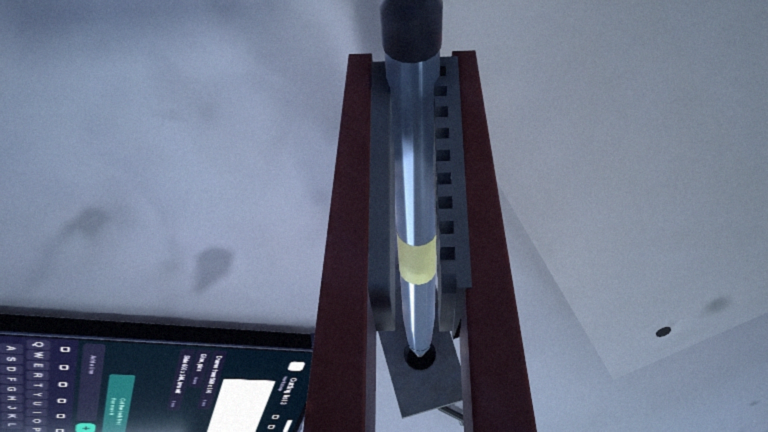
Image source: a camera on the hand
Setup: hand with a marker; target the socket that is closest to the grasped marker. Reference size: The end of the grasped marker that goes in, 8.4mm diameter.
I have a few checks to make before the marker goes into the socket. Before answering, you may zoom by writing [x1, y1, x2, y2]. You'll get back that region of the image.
[380, 290, 480, 390]
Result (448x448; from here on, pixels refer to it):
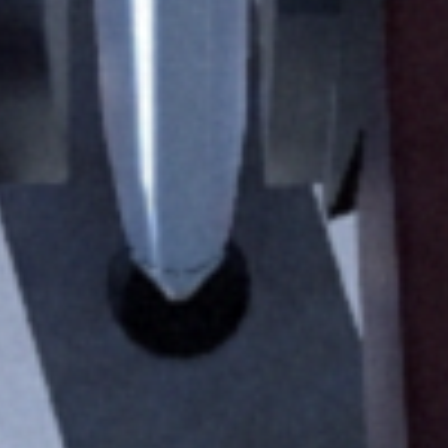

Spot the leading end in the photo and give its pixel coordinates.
[178, 284]

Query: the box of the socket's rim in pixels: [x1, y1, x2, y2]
[106, 212, 250, 359]

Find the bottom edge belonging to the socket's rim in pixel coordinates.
[179, 359]

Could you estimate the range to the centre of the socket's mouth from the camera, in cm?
20.8 cm

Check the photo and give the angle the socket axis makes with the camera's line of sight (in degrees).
3 degrees

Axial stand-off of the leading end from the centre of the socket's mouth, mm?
Can't tell exactly from nearly end-on: probably 0 to 15 mm. A side view would settle it.

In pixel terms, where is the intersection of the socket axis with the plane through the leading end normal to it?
[177, 283]

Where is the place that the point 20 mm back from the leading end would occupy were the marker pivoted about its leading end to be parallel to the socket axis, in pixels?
[174, 266]

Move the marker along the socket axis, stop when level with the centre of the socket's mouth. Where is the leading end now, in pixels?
[179, 286]

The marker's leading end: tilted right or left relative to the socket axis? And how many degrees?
0 degrees

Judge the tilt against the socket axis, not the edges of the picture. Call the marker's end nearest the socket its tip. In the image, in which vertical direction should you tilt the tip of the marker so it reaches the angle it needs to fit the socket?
Up

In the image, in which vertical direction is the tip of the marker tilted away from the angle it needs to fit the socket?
Down
